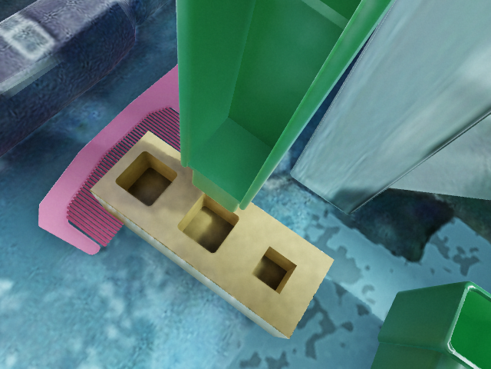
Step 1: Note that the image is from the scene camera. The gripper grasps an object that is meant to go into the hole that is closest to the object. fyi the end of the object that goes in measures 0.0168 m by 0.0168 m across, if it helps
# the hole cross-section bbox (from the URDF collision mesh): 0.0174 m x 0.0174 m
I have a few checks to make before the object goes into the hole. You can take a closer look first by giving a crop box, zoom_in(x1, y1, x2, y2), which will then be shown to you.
zoom_in(110, 40, 390, 320)
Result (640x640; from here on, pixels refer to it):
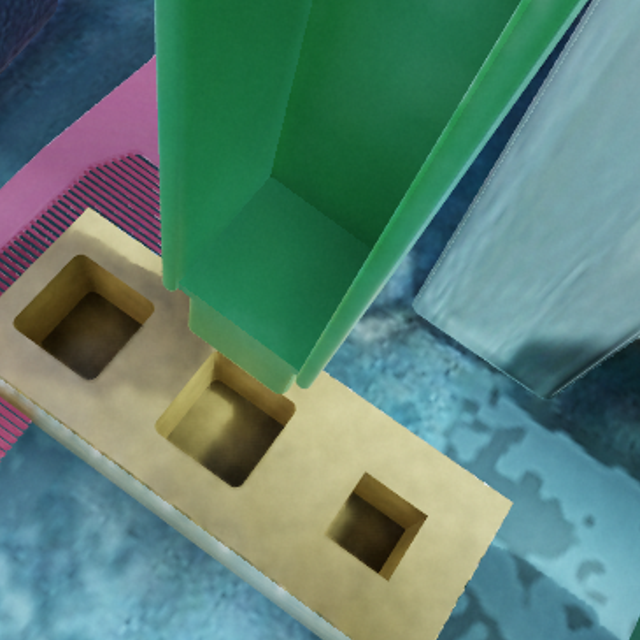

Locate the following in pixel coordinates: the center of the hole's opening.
(226, 417)

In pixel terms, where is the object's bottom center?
(267, 319)

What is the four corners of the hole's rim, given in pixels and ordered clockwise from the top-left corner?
(216, 347), (299, 406), (237, 491), (150, 428)

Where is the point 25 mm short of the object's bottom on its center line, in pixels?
(293, 247)

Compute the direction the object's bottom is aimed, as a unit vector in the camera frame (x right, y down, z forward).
[-0.17, 0.31, 0.94]

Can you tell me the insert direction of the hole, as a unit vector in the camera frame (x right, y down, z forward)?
[-0.12, 0.38, 0.92]

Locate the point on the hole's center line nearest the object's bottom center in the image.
(230, 370)

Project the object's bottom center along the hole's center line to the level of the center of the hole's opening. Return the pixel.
(258, 373)

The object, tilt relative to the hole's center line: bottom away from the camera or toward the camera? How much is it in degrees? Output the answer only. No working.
away, 4 degrees

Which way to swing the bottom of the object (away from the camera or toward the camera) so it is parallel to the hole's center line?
toward

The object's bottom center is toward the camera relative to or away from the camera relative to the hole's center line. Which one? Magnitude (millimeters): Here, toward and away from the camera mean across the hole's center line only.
away, 8.3 mm

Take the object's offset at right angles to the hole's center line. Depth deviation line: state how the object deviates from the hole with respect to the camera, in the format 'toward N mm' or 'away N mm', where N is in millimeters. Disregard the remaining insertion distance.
away 8.3 mm

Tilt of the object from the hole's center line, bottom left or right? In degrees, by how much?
left, 3 degrees

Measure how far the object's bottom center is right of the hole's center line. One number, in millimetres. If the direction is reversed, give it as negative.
4.2

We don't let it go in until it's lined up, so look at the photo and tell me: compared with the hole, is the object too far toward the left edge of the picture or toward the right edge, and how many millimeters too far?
Toward the right edge, 4.2 mm
